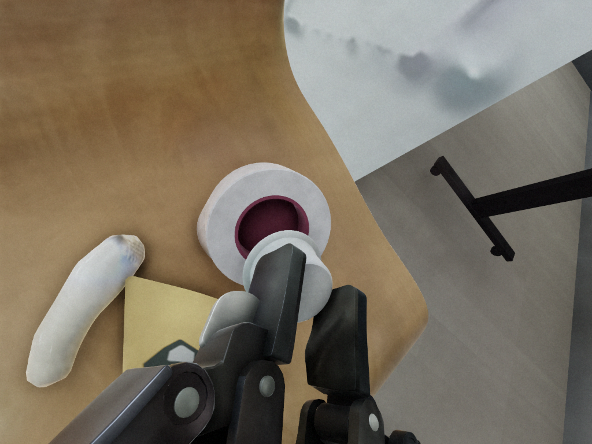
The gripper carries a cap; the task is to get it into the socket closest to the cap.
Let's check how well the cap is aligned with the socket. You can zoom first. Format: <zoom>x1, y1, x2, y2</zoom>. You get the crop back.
<zoom>190, 140, 390, 340</zoom>
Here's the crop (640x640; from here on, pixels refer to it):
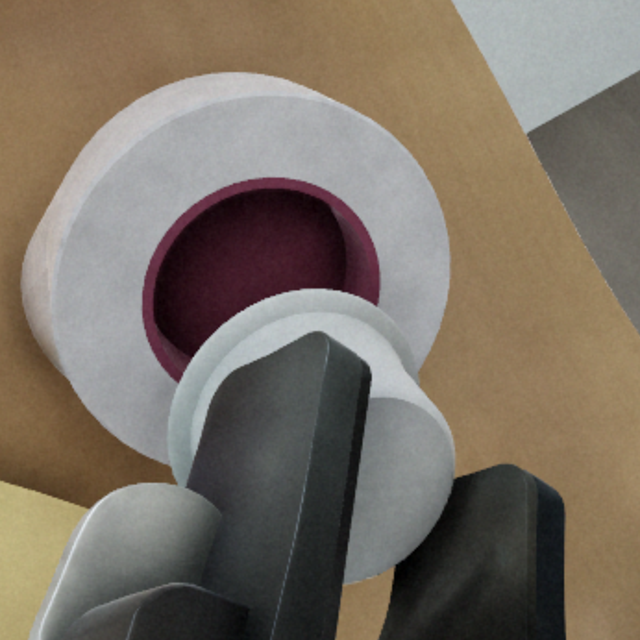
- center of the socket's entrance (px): (266, 297)
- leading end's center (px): (299, 416)
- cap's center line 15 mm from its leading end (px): (340, 465)
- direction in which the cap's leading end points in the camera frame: [-0.40, -0.26, 0.88]
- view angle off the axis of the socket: 26 degrees

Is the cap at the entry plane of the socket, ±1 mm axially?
no
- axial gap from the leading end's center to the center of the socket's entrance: 33 mm
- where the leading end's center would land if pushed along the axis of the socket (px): (246, 328)

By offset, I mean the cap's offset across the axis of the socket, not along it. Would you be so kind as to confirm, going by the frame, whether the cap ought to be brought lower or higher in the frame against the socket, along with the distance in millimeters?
Higher, 5 mm

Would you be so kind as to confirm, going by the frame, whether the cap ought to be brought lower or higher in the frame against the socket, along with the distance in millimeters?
Higher, 5 mm

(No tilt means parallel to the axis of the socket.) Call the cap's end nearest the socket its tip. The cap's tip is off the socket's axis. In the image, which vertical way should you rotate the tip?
Up

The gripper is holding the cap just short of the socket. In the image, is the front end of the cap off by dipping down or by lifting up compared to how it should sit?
down

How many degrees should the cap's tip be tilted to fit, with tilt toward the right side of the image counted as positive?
4°

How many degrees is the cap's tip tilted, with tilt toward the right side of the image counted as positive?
-4°
